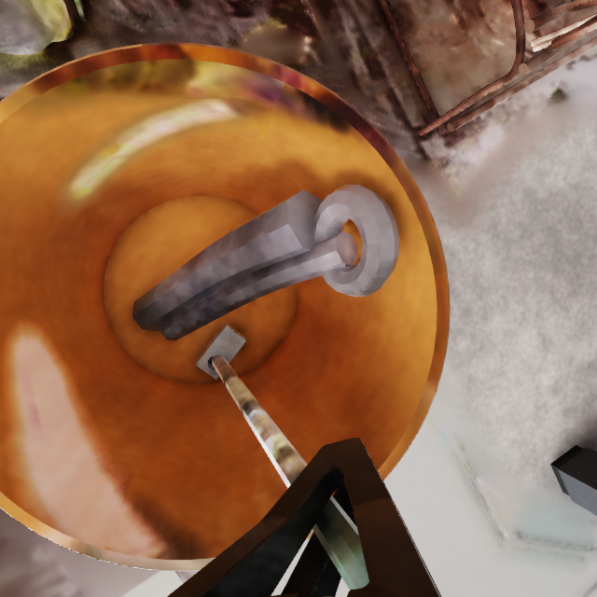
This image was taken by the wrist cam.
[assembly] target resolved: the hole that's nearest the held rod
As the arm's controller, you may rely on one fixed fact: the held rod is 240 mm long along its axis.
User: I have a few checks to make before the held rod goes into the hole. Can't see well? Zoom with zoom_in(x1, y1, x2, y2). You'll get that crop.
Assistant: zoom_in(180, 340, 280, 440)
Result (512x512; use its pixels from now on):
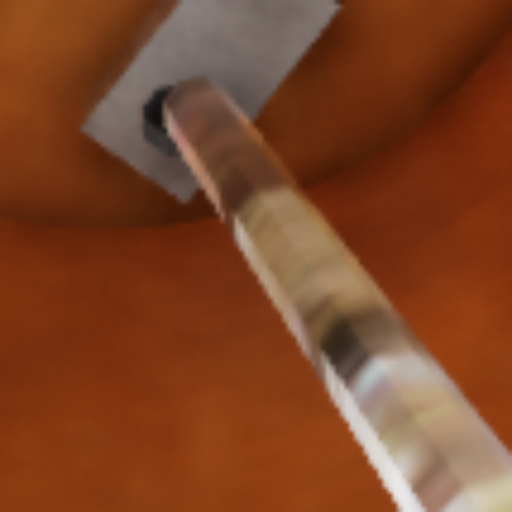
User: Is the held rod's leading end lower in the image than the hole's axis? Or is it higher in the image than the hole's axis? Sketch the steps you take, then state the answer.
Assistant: Leading end at [195, 108], hole at [176, 120]
Gap along the axis ≈ 1.6 mm
Pushed straight in, it lands at [195, 106]
Its miss has a component of 13.2 px up in the image
Scale that way ≈ 6.35 px/mm
Offset = 13.2 / 6.35 = 2.1 mm
Final answer: Higher
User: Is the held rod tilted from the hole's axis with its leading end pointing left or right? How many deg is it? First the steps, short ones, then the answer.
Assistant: Leading end at [195, 108]
50 mm back along its center line: [254, 192]
If it were straight, that would be at [204, 184]
The difference has a component of 50.3 px right
At about 7.8 px/mm, that's 50.3 / 7.8 = 6.4 mm
Its rear end leans asin(6.4 / 50) = 7° that way, so its leading end points left
Final answer: Left, 7°
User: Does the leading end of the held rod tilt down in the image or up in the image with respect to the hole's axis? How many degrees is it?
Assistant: Up, 2°
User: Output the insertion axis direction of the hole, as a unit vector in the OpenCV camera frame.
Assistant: [-0.22, -0.04, 0.97]
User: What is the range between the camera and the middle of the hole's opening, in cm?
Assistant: 32.3 cm
